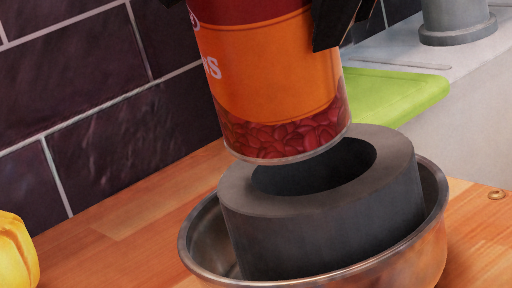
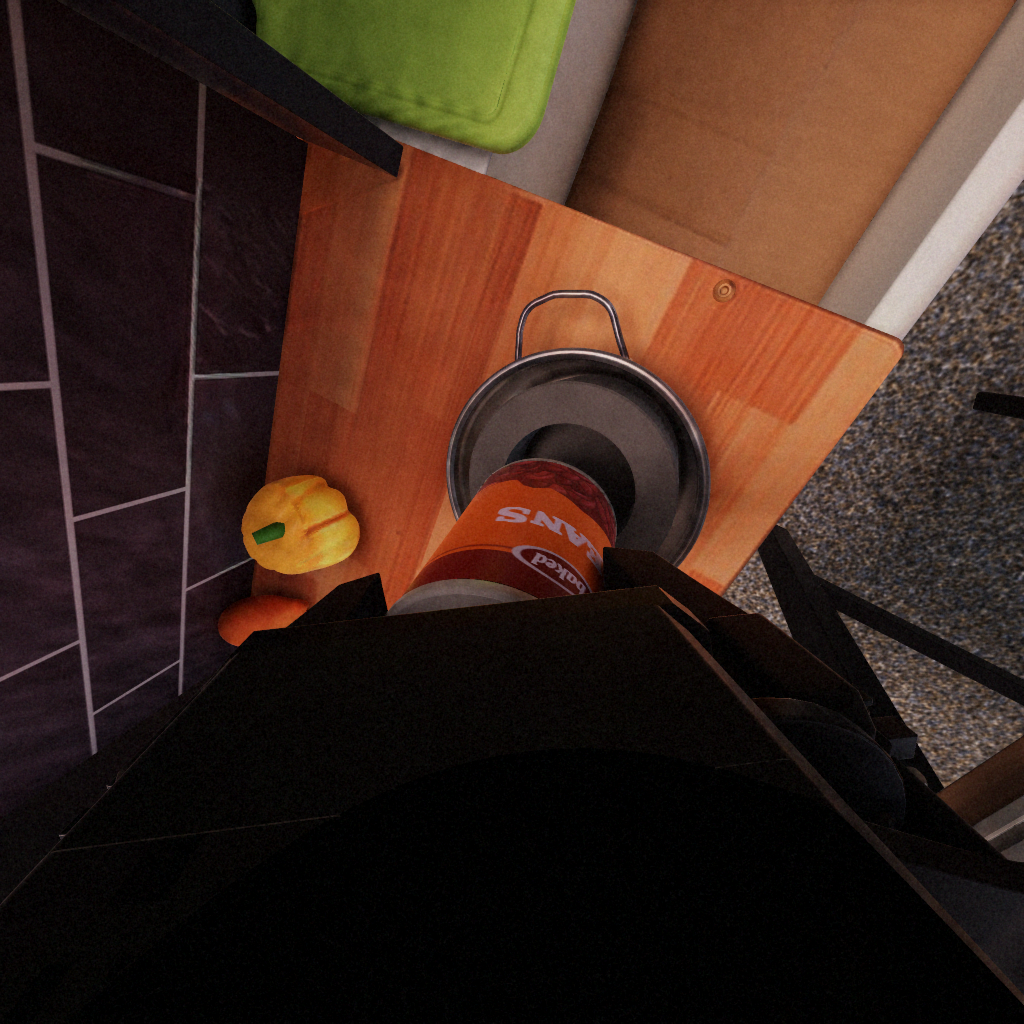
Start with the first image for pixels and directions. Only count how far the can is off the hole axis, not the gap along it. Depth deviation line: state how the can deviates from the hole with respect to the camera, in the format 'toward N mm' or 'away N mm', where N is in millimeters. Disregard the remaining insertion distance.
toward 3.9 mm

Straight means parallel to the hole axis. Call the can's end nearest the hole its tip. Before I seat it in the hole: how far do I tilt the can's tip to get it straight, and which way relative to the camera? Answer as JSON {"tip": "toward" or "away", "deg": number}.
{"tip": "toward", "deg": 9.3}

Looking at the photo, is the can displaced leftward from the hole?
Yes

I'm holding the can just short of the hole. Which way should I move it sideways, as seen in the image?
Right.
